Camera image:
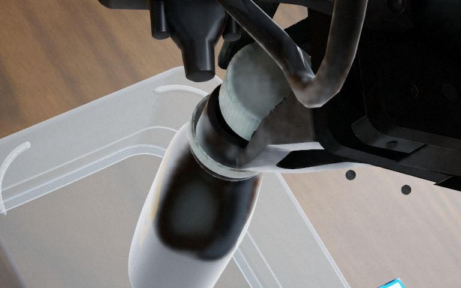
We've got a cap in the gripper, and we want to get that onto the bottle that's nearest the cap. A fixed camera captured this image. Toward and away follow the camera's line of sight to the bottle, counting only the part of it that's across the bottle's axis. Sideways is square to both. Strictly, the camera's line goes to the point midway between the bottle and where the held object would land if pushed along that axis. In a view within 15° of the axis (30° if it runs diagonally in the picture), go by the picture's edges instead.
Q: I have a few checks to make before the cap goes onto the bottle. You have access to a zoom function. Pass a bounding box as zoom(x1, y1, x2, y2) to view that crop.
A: zoom(190, 40, 360, 210)
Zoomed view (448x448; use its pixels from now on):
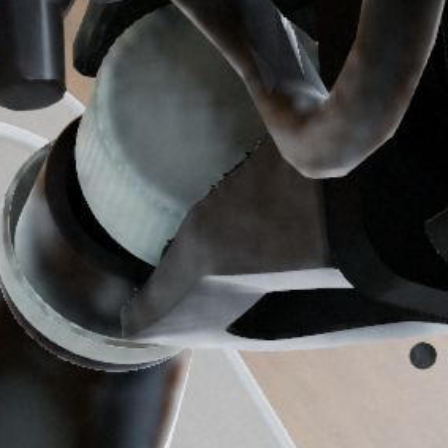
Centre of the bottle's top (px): (146, 188)
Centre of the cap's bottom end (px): (203, 162)
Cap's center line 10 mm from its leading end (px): (217, 123)
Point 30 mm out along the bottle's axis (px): (207, 68)
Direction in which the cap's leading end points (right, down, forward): [-0.14, 0.43, 0.89]
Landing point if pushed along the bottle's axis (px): (189, 190)
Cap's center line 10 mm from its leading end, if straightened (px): (224, 122)
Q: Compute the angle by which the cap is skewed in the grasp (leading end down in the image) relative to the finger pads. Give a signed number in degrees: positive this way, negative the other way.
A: +1
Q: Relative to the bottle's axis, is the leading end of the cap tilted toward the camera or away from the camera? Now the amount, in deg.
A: Away, 3°
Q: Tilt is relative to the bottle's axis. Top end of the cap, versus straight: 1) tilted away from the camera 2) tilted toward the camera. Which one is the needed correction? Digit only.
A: 1
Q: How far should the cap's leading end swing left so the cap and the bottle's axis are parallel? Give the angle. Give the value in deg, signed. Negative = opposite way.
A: +4
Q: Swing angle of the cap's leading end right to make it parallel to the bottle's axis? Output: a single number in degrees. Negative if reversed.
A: -4
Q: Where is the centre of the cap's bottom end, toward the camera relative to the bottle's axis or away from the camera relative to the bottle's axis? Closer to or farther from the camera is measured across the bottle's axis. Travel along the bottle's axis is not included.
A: Away
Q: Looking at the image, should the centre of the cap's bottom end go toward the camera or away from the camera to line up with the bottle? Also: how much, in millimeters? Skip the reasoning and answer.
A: Toward, 2.6 mm
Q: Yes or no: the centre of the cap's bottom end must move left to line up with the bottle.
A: Yes
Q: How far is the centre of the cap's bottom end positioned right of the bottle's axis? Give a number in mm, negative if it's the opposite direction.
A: +4.6
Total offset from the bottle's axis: 5.2 mm
